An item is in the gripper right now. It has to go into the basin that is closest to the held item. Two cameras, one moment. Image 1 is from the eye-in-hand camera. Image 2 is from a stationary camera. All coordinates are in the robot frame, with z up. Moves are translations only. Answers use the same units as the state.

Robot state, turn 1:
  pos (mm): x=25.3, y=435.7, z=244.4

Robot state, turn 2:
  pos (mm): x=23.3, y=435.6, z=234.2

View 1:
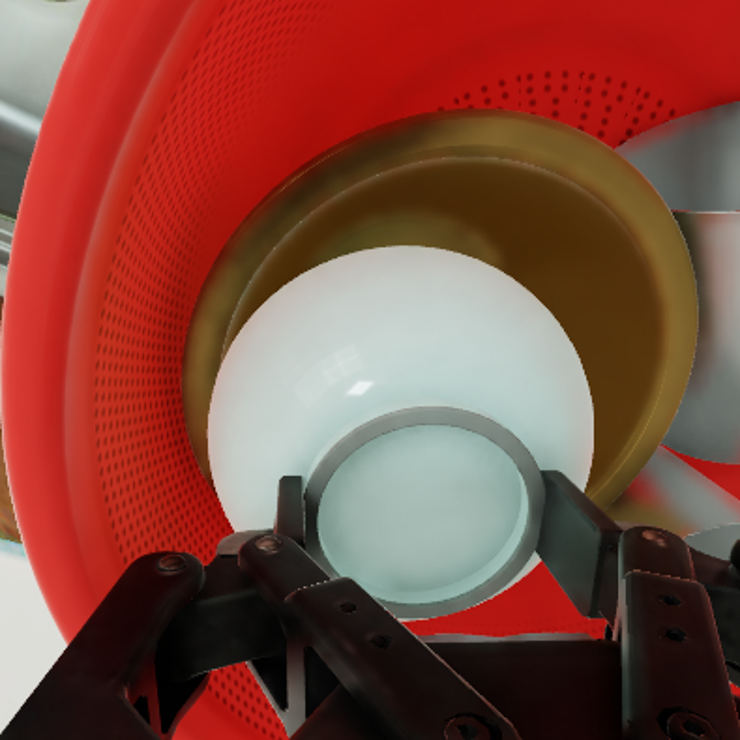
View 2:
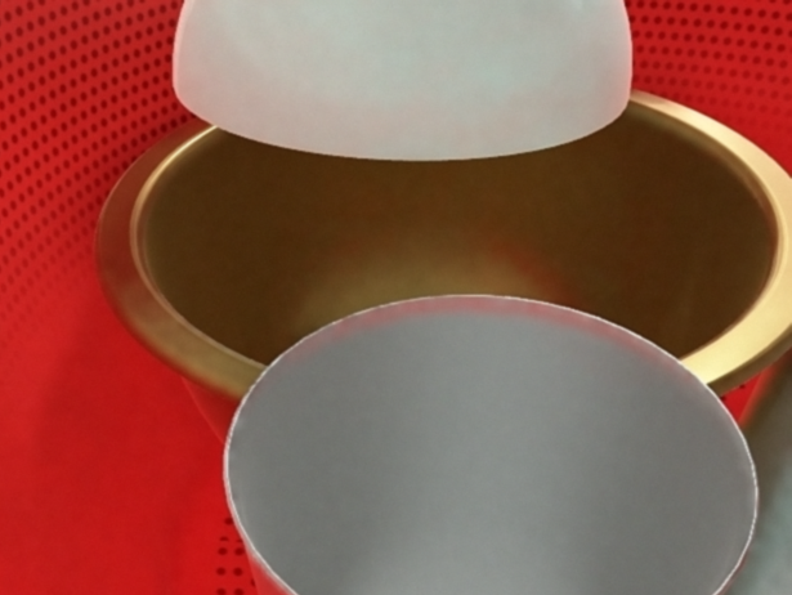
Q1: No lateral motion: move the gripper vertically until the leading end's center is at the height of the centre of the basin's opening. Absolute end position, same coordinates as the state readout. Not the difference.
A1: x=23.3, y=435.6, z=208.7

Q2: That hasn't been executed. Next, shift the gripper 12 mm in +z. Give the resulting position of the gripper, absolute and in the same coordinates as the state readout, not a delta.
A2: x=23.3, y=435.6, z=246.2
